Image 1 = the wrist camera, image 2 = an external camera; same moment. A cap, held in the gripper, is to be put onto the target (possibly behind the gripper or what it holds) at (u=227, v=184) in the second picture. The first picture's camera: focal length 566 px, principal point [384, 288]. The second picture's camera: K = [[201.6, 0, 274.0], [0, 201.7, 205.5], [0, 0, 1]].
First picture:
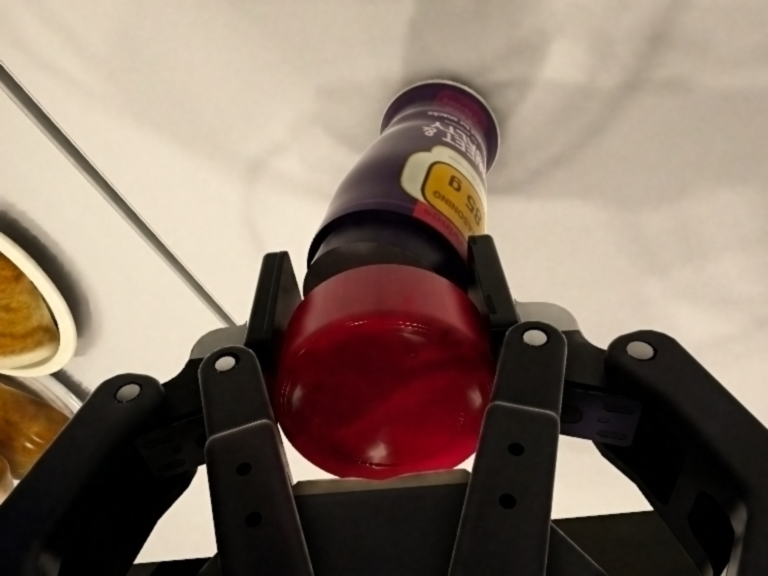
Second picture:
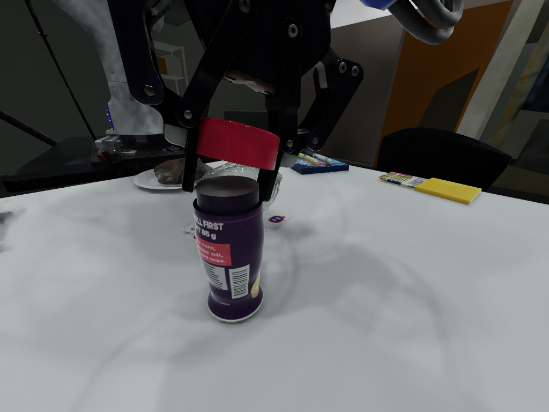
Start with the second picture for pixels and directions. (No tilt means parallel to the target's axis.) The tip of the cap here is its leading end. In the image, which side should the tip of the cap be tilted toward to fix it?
Right
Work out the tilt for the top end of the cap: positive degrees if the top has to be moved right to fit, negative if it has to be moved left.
-13°
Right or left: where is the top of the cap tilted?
right
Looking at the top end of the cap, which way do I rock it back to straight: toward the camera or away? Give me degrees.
Toward the camera, 10°
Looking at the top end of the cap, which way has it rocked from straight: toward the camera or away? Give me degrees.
Away from the camera, 10°
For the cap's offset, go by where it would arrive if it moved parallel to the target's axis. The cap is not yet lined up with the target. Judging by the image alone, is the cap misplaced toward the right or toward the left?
Toward the right
